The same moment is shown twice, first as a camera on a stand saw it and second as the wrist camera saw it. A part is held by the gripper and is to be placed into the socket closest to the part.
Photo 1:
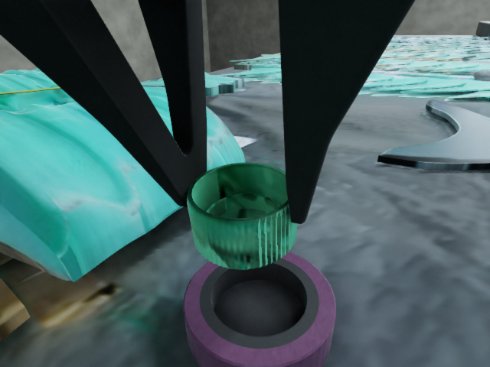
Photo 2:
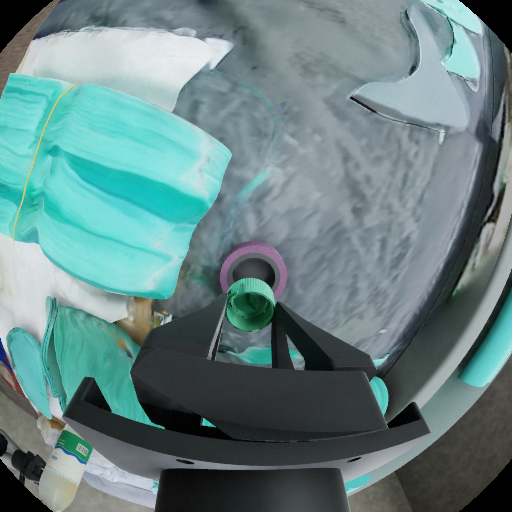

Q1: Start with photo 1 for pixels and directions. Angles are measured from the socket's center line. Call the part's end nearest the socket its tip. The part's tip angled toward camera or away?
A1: away
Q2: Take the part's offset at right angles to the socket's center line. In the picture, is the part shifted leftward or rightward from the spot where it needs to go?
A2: It's shifted leftward.
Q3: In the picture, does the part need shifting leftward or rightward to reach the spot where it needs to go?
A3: It needs shifting rightward.
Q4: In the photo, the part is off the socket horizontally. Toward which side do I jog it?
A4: The right side
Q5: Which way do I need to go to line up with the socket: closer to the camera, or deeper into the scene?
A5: Deeper into the scene.
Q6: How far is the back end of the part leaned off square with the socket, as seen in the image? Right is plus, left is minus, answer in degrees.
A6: -2°
